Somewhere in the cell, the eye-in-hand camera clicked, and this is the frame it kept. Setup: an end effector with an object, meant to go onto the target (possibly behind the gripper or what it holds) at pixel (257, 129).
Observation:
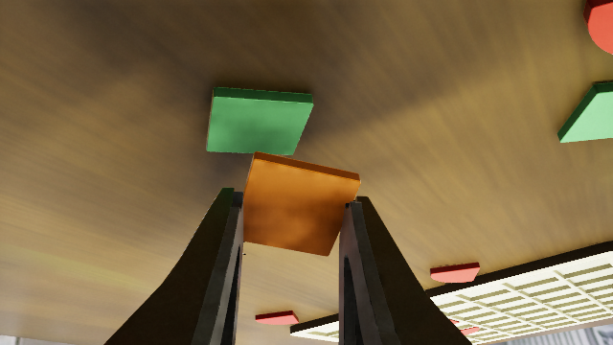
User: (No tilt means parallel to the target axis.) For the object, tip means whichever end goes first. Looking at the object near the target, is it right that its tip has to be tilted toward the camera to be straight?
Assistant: Yes
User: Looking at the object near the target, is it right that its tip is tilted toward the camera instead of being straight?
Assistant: No
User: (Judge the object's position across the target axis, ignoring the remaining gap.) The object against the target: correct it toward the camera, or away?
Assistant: away
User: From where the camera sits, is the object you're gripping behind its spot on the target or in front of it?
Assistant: In front
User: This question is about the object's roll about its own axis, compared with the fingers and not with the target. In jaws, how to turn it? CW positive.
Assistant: -11.7°
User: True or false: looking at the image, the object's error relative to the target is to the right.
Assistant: True
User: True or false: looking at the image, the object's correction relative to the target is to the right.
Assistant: False
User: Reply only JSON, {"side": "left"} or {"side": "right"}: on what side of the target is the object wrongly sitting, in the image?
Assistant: {"side": "right"}
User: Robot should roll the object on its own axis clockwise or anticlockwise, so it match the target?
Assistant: anticlockwise
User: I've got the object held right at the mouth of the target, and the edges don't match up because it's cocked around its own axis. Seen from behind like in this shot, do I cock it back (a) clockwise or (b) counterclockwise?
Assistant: b
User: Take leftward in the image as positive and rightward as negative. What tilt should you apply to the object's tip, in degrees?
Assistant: 3.6°
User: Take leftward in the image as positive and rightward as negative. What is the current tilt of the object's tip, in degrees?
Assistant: -3.6°
